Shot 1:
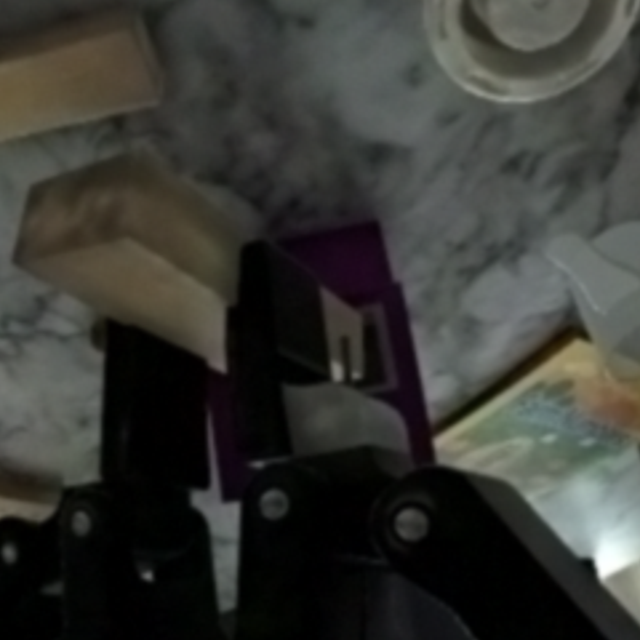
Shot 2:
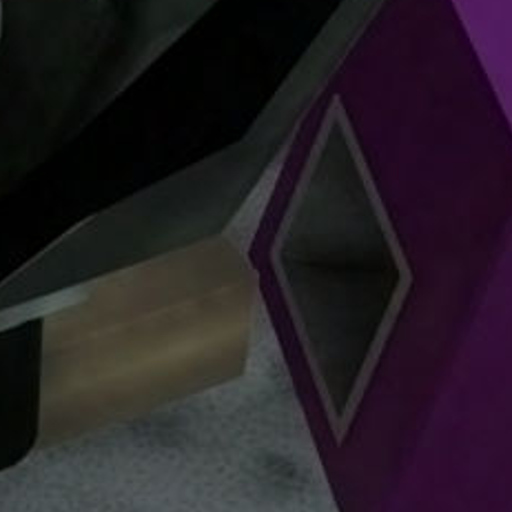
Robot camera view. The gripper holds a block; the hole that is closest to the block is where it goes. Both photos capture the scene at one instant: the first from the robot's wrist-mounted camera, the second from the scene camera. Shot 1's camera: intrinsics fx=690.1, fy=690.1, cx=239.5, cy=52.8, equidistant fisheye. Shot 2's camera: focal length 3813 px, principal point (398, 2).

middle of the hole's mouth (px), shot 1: (323, 358)
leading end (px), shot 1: (313, 354)
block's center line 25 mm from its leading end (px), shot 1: (253, 320)
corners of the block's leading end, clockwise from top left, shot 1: (267, 333), (362, 315), (364, 377), (265, 391)
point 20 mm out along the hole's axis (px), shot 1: (315, 354)
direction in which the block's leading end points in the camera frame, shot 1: [0.54, 0.59, 0.60]
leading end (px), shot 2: (193, 249)
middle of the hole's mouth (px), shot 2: (337, 265)
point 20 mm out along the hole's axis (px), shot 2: (159, 238)
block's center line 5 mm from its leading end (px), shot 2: (151, 264)
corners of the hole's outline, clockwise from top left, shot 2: (336, 116), (401, 276), (338, 420), (278, 255)
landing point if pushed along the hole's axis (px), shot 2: (338, 271)
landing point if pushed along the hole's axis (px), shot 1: (320, 357)
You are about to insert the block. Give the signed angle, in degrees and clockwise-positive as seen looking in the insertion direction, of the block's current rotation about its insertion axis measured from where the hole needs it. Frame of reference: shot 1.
+5°
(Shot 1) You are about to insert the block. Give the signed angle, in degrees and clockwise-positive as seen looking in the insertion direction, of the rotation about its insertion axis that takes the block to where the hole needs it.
-5°
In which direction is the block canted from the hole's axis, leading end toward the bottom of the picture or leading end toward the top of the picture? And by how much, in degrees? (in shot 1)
14° down
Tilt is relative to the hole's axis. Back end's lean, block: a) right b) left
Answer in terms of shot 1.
b
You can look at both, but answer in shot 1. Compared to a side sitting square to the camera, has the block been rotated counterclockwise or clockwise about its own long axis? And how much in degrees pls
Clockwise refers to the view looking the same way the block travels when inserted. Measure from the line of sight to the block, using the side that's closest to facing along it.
34° counterclockwise
